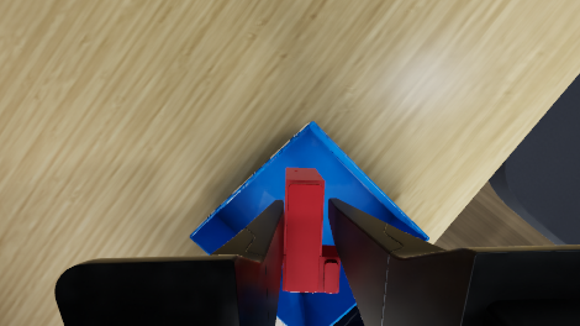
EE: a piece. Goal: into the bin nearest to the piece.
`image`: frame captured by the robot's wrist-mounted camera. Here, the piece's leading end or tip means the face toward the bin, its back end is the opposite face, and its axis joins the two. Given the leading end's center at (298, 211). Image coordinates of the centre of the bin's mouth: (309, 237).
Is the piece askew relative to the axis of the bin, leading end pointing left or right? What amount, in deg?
right, 1 degree

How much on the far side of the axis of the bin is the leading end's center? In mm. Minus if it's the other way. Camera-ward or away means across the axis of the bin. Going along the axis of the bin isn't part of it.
-26

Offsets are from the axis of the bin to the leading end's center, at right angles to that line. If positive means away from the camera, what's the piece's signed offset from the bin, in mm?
-26 mm

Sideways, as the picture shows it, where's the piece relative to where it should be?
Too far left

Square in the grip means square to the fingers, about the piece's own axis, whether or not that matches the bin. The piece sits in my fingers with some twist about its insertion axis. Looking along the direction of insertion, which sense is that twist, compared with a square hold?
Clockwise

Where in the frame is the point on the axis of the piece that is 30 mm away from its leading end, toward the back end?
(303, 238)

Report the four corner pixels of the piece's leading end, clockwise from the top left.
(285, 167), (315, 168), (311, 253), (283, 252)

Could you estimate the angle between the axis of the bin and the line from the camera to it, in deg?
27 degrees

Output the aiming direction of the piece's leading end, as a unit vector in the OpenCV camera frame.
[0.01, -0.09, 1.00]

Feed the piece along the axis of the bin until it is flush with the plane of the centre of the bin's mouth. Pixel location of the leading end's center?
(296, 200)
